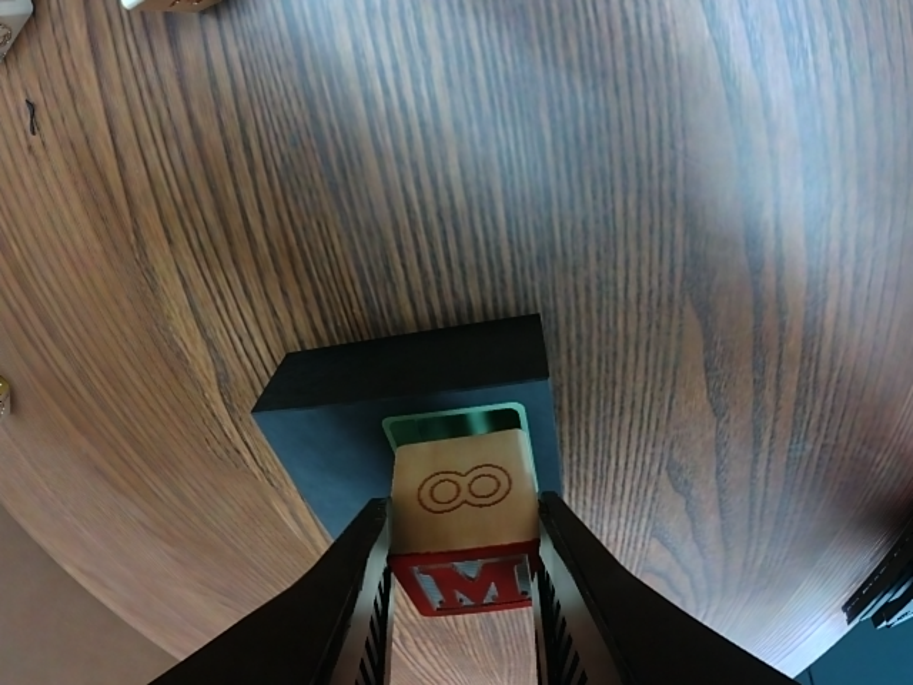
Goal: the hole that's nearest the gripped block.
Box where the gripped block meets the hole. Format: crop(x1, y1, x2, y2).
crop(280, 355, 610, 685)
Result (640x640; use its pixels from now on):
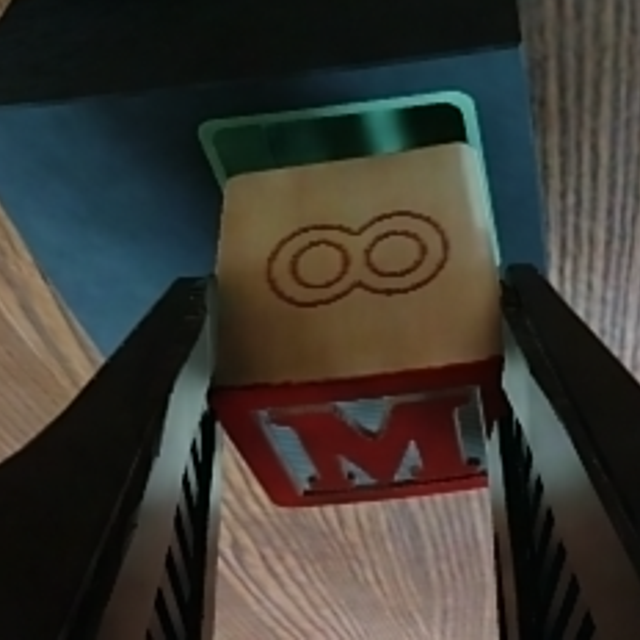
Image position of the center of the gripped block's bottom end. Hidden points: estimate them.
(367, 237)
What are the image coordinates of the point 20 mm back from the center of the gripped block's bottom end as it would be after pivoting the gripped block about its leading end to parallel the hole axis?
(358, 369)
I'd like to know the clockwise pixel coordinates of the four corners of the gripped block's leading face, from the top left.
(220, 173), (474, 135), (493, 288), (280, 316)
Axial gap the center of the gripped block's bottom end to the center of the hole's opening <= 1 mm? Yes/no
no
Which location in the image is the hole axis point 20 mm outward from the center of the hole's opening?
(346, 325)
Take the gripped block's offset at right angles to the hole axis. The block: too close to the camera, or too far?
Too close
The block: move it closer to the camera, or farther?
Farther
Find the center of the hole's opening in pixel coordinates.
(357, 204)
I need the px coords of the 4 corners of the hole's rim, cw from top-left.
(206, 129), (460, 99), (490, 265), (274, 284)
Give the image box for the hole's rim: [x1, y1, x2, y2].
[206, 99, 490, 284]
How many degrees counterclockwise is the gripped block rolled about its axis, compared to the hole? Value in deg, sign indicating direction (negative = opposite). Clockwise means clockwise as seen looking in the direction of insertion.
-2
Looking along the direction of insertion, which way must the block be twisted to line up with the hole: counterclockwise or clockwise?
counterclockwise
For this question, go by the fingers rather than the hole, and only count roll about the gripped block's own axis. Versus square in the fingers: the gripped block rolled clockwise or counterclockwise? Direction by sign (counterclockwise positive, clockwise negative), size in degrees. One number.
11
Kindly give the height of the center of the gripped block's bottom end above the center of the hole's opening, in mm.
7 mm
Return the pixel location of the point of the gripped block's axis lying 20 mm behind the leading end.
(374, 370)
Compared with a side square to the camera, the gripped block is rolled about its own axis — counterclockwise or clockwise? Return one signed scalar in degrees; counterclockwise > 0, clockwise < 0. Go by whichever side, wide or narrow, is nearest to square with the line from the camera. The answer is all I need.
8
